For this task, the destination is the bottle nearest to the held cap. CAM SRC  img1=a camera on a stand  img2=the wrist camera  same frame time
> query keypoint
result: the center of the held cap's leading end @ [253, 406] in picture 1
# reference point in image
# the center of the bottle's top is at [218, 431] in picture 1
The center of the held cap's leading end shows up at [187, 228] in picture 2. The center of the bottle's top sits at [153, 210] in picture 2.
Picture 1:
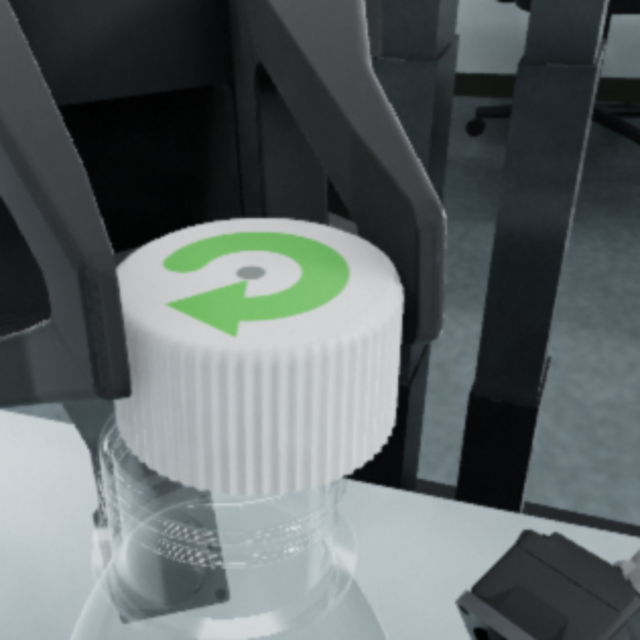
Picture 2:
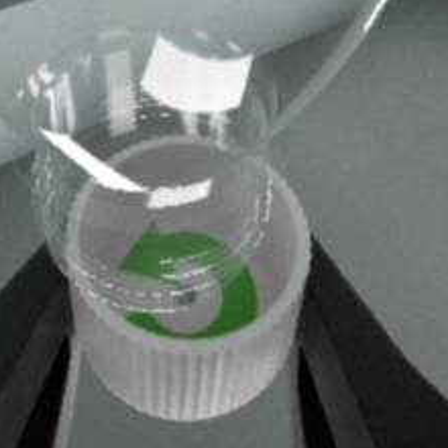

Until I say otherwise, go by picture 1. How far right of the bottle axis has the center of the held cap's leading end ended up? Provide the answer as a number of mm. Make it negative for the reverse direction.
+4.1

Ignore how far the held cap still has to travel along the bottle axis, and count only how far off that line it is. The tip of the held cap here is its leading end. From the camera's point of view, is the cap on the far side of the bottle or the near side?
The far side

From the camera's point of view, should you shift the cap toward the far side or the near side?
The near side

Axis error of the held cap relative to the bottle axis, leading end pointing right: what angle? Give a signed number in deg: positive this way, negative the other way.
0

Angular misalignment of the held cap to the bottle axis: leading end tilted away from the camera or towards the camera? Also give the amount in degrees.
away, 1°
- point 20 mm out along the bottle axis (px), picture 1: [212, 272]
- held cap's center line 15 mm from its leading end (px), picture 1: [251, 290]
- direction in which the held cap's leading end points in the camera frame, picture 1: [0.08, 0.83, 0.55]
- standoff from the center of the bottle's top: 2.0 mm
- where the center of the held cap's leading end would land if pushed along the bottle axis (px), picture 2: [188, 218]
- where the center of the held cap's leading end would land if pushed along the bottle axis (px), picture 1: [253, 420]

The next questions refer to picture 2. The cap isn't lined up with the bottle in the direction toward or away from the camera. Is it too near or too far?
Too near

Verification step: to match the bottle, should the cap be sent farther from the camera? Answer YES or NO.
YES
